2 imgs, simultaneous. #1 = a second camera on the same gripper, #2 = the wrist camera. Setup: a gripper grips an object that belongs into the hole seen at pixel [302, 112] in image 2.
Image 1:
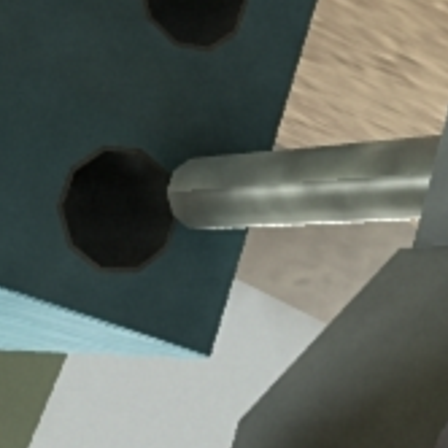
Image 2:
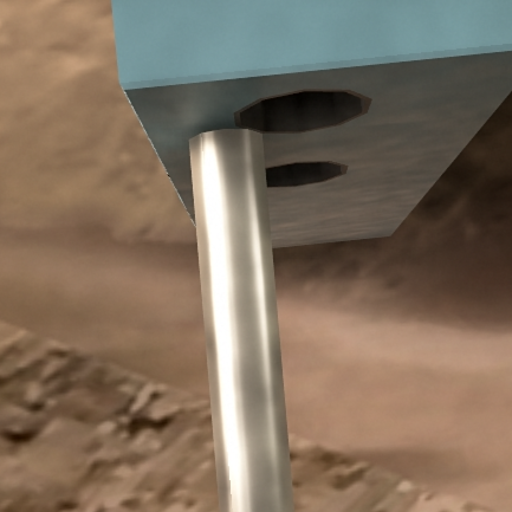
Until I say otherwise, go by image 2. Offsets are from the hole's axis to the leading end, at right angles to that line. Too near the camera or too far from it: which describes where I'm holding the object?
Too far from it.
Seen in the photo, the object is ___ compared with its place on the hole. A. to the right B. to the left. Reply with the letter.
B
